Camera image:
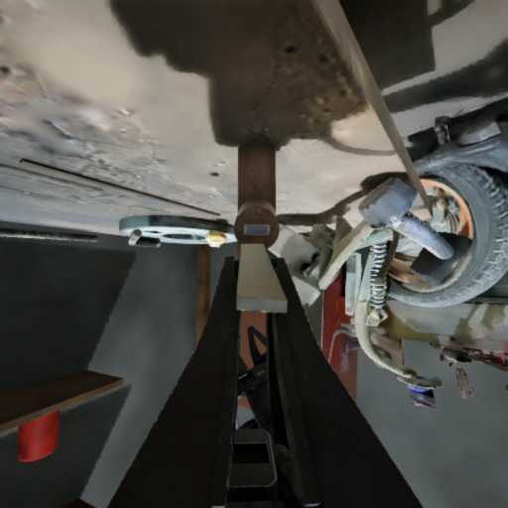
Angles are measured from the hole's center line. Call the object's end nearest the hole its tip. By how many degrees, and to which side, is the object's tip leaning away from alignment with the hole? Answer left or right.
3.4 degrees, left

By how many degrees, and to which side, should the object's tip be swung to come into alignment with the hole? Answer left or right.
3.4 degrees, right

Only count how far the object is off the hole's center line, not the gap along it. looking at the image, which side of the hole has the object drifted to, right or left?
left

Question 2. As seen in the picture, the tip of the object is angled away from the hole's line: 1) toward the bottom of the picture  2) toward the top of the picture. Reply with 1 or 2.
1
